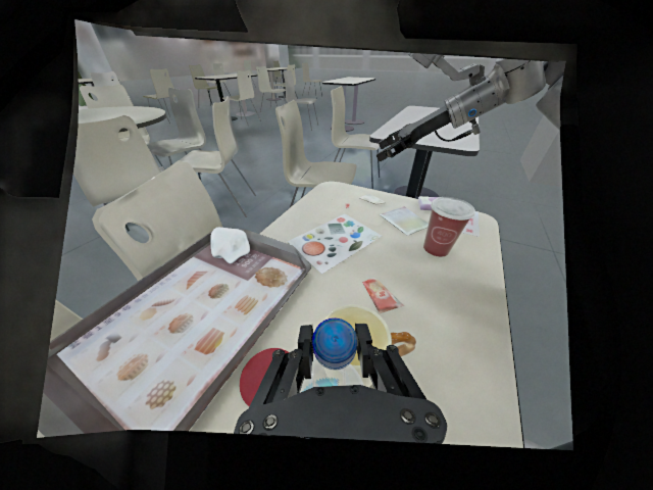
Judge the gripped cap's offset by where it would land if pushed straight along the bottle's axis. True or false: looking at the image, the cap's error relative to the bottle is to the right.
True

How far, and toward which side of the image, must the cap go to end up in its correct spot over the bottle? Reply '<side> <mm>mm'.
left 2.8mm

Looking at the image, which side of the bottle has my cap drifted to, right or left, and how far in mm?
Right, 2.8 mm

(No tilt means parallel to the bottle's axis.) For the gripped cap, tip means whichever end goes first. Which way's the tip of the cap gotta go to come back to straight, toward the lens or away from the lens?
Toward

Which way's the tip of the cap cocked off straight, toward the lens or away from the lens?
Away

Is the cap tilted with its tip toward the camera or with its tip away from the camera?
It's tilted 8.6° with its tip away from the camera.

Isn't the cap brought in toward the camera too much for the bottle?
No
